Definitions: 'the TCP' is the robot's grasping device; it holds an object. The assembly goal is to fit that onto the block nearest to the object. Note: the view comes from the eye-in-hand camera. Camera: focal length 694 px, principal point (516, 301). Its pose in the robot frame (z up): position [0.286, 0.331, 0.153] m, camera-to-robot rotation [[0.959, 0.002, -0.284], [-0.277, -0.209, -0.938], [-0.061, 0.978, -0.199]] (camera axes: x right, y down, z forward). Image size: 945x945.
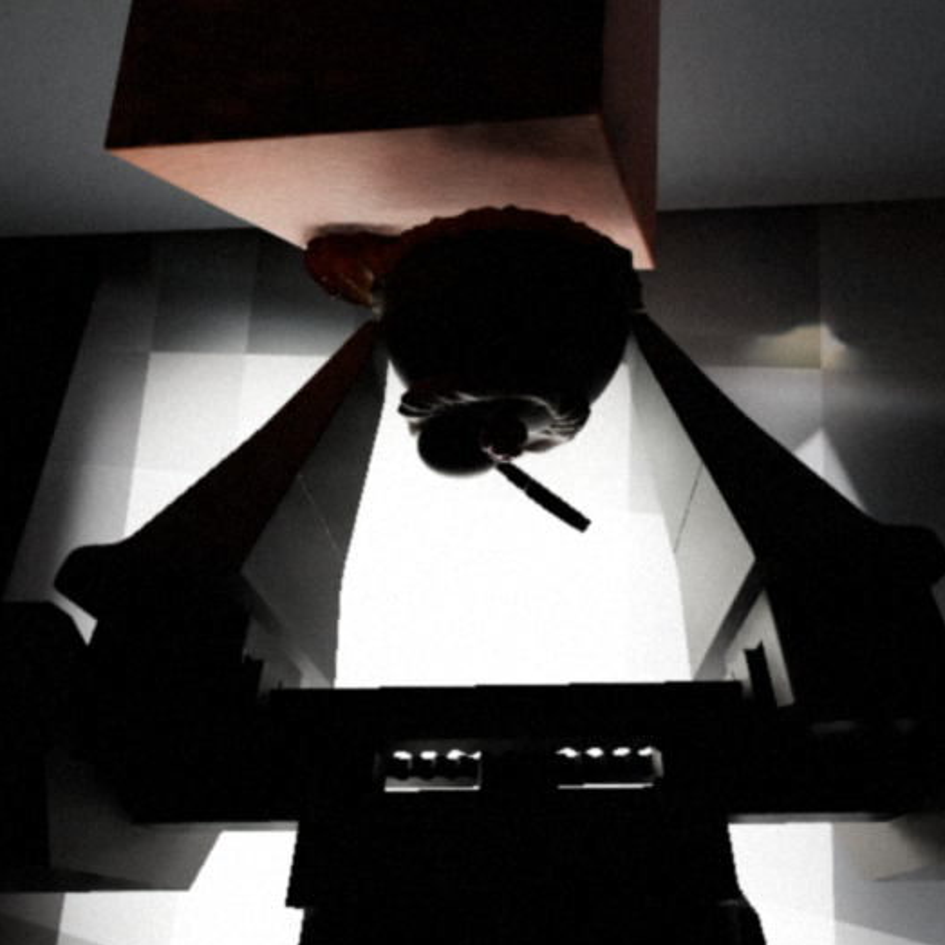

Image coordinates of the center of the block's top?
(430, 221)
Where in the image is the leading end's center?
(507, 289)
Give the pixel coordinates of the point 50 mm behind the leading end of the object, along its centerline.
(505, 492)
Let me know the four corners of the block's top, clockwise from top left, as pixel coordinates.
(97, 149), (602, 110), (657, 270), (349, 273)
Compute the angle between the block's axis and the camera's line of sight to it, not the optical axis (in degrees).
72.5°
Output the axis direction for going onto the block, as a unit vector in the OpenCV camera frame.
[0.06, -0.98, 0.20]
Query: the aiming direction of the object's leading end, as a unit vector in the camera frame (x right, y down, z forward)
[0.00, -0.84, 0.54]
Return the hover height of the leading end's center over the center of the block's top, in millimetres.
16.1 mm
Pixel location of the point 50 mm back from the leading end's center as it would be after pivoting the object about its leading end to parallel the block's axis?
(493, 501)
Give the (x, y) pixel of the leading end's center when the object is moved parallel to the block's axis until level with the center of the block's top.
(511, 226)
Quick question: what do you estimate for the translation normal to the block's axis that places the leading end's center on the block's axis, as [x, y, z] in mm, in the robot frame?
[-19.3, 6.1, 0.0]
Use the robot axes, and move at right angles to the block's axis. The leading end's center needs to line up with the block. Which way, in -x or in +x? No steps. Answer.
-x
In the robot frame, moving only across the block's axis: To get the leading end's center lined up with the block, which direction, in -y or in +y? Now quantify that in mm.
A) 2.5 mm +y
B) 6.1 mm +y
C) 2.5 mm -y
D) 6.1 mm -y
B
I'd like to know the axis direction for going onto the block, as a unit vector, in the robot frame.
[0.00, 0.00, -1.00]
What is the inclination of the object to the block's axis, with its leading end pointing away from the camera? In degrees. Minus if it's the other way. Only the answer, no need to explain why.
21.1
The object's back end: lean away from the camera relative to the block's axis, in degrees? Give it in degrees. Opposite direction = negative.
-21.1
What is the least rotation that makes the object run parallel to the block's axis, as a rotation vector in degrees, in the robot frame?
[19, -9, 0]
